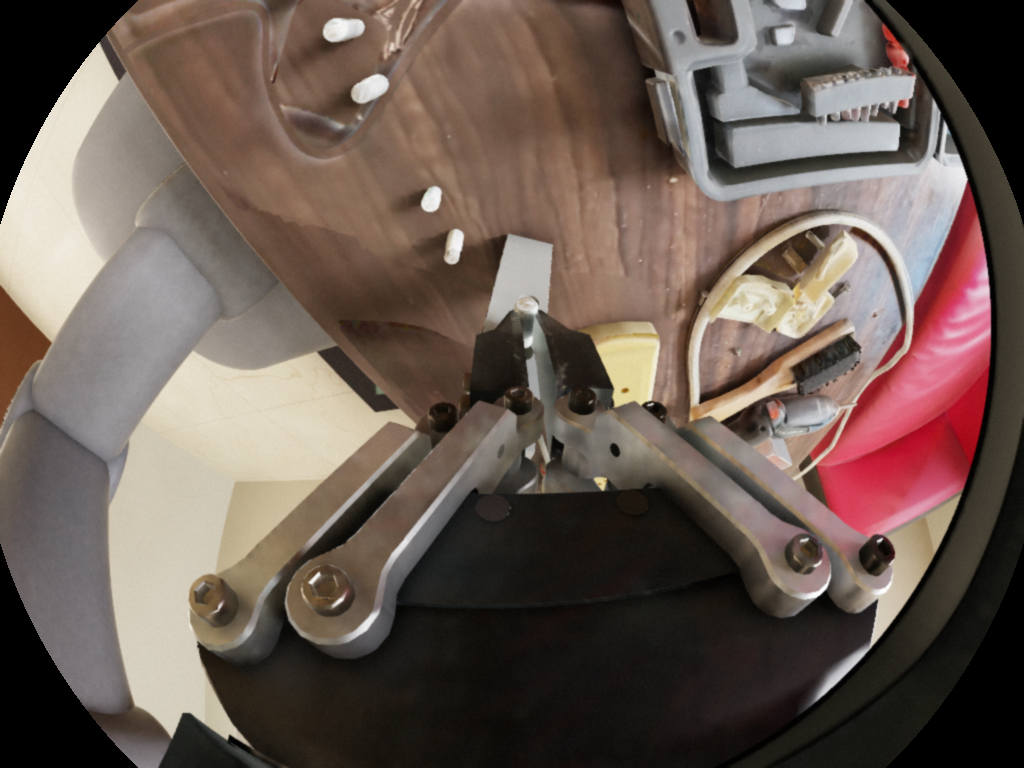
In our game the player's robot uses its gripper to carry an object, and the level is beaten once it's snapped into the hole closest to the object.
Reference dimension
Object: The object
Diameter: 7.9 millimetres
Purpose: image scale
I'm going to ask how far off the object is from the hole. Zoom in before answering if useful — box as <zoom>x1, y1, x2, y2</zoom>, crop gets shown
<zoom>470, 300, 570, 400</zoom>
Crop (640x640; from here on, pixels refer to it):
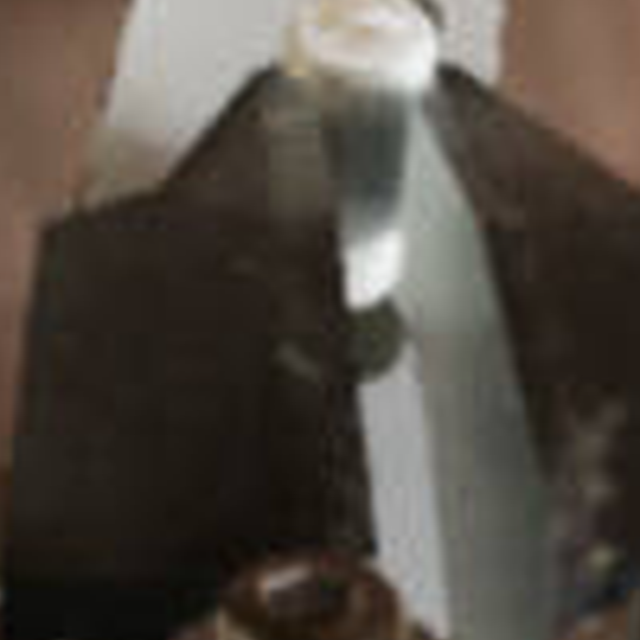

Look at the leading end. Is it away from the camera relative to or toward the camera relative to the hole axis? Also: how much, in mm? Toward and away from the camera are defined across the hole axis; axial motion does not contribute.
away, 3.7 mm

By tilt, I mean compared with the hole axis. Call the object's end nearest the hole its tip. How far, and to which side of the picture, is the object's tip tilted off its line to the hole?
9° to the right

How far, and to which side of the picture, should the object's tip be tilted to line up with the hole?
9° to the left

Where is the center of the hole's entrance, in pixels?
(332, 324)

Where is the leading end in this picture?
(340, 272)

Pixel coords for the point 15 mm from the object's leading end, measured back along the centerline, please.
(356, 85)

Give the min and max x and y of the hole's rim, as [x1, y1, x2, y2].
[256, 266, 407, 384]

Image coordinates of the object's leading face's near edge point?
(326, 313)

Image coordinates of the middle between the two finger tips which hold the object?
(345, 98)

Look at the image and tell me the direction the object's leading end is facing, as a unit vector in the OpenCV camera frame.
[-0.04, 0.58, 0.81]

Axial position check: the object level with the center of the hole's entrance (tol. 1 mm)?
yes

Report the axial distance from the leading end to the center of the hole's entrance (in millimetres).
0.5 mm

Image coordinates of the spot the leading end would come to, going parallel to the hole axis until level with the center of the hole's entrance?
(338, 278)

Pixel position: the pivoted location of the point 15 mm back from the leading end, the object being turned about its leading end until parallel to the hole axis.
(400, 88)
